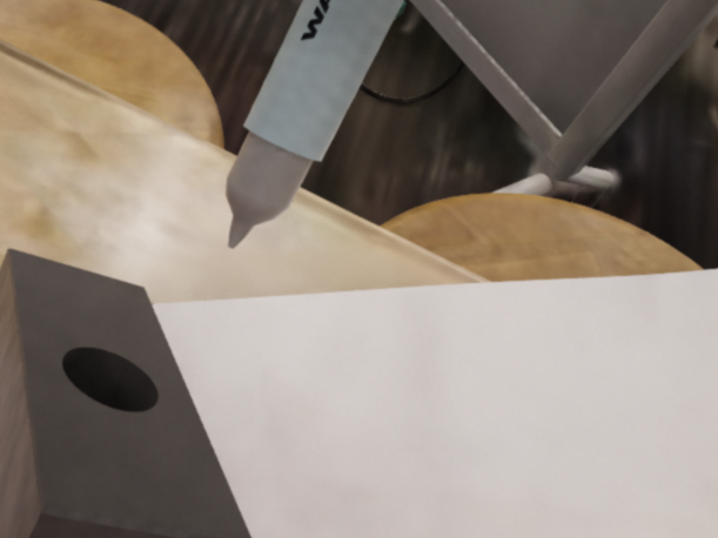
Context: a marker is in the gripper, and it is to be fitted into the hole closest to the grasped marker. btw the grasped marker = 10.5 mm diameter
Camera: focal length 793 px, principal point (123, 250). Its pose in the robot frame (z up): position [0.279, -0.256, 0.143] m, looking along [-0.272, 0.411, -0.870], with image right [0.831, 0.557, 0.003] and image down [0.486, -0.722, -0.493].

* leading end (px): (230, 247)
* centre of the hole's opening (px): (110, 378)
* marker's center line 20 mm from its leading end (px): (301, 103)
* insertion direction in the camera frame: [-0.39, 0.85, 0.35]
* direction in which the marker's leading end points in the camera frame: [-0.39, 0.87, 0.30]
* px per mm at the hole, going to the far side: 3.3
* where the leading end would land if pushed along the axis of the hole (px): (142, 421)
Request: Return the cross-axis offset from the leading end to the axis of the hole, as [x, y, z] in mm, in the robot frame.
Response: [-8.2, 3.9, -3.8]
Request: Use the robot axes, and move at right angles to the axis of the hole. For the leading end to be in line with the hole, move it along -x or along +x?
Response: -x
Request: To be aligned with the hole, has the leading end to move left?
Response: yes
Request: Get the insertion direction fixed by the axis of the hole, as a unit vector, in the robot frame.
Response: [0.00, -0.69, -0.72]
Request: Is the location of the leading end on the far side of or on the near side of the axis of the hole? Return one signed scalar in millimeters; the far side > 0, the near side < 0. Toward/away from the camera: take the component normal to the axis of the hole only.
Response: -7.0
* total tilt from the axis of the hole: 2.9 deg
